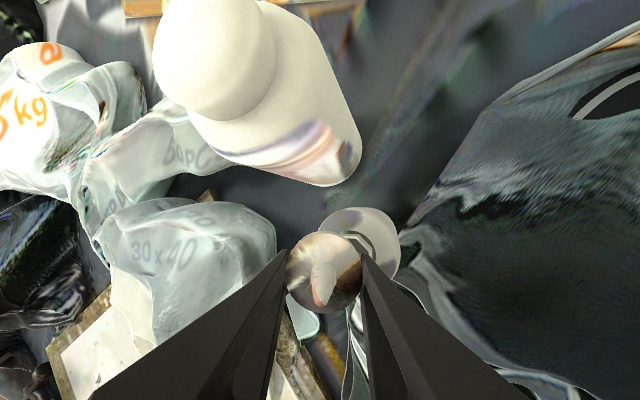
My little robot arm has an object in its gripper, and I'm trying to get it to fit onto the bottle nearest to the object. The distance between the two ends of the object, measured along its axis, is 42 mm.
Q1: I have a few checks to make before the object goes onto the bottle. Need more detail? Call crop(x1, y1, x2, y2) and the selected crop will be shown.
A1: crop(230, 160, 420, 350)
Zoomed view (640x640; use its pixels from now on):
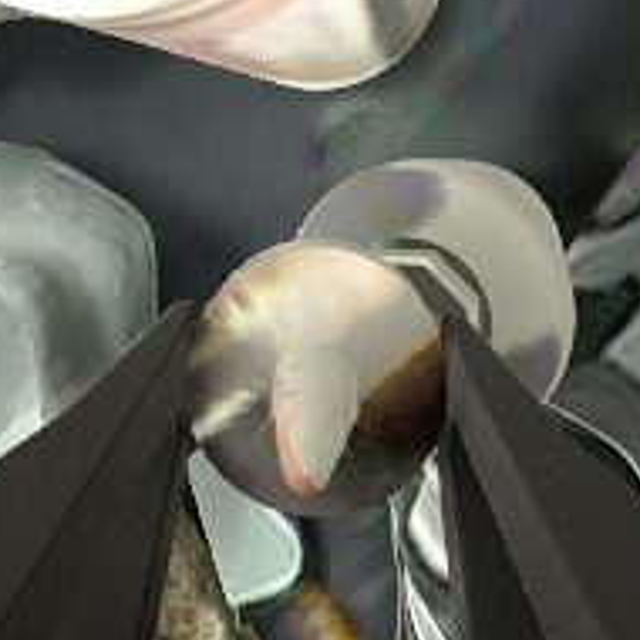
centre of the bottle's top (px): [395, 334]
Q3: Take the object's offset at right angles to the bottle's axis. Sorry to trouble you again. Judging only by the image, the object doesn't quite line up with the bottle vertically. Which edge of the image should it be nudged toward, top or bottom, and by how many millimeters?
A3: Bottom, 2.4 mm
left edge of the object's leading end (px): [200, 355]
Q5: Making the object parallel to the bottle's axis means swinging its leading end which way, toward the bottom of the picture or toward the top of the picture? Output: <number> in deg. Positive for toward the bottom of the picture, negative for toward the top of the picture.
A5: 1
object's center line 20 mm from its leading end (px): [313, 400]
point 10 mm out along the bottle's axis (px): [385, 347]
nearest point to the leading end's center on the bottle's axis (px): [363, 376]
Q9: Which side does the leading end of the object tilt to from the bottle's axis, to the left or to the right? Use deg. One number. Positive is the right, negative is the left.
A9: -15
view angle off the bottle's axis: 17°
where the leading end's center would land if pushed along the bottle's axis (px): [358, 319]
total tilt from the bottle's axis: 15°
